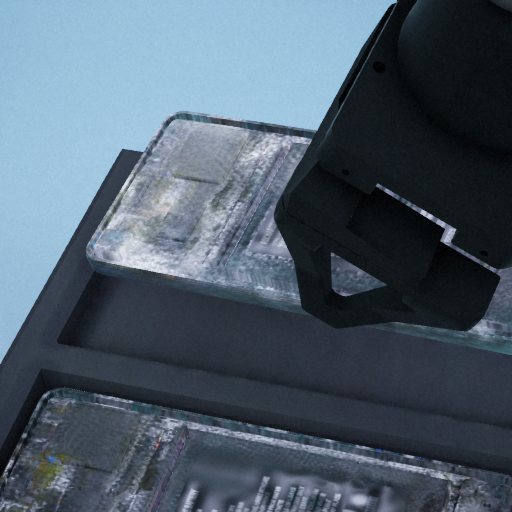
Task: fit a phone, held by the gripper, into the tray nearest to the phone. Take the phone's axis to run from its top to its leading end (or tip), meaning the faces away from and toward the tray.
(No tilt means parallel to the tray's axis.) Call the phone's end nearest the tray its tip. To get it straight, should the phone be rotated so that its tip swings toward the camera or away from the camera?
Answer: Toward the camera
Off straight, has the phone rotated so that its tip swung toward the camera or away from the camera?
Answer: Away from the camera
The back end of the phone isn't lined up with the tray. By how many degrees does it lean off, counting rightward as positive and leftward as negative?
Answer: -11°
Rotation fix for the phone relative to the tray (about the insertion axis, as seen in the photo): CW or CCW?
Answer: CCW
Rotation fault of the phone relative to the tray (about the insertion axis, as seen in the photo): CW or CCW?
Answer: CW
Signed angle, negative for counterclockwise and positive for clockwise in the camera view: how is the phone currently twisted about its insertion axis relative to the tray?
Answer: 9°
